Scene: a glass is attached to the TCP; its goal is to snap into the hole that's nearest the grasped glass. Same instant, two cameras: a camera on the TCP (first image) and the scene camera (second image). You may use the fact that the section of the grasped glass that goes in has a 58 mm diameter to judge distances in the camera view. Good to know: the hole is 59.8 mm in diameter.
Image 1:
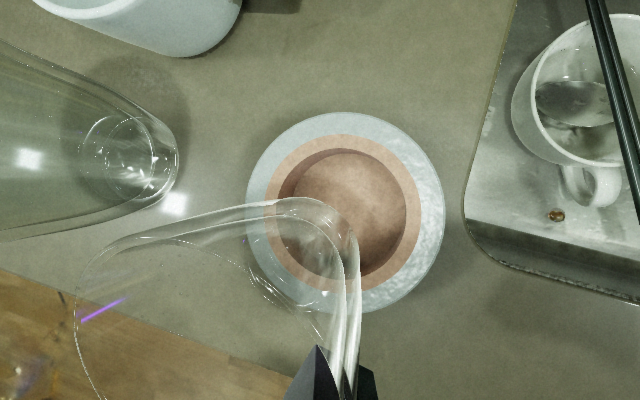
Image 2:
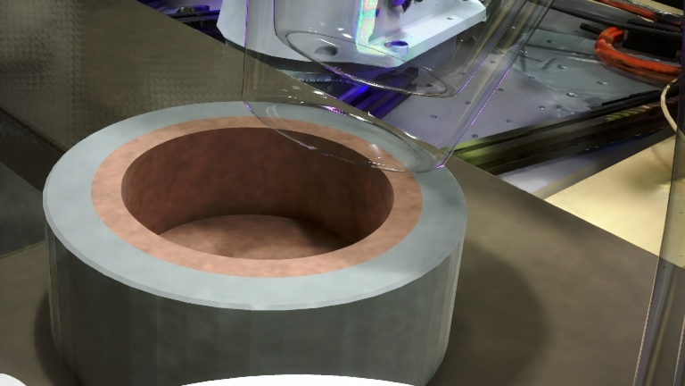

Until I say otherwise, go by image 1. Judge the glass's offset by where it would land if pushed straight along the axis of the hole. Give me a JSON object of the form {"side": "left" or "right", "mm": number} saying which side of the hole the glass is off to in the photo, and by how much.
{"side": "left", "mm": 12}
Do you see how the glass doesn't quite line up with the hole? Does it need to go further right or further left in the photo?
It needs to go further right.
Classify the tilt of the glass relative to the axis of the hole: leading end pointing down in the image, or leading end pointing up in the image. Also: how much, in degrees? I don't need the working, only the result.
Up, 16°
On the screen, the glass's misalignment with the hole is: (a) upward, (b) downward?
(b) downward
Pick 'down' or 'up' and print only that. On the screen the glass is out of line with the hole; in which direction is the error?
down
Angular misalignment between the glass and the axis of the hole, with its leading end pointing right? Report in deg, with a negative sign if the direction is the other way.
7
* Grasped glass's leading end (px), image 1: (306, 247)
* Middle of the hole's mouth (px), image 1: (338, 214)
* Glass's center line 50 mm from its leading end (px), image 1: (248, 318)
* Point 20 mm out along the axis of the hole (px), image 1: (330, 217)
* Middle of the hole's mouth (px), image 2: (259, 186)
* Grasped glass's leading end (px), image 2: (341, 134)
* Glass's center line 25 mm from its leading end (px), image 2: (379, 27)
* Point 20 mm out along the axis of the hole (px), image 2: (262, 103)
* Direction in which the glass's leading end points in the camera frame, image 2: [-0.32, 0.90, 0.29]
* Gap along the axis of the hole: 11 mm
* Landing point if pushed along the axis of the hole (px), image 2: (337, 180)
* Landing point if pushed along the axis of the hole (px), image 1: (312, 243)
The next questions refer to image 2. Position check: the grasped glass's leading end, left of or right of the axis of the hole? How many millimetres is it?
Right, 17 mm
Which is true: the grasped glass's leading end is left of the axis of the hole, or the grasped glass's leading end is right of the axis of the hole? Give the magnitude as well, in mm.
Right, 17 mm
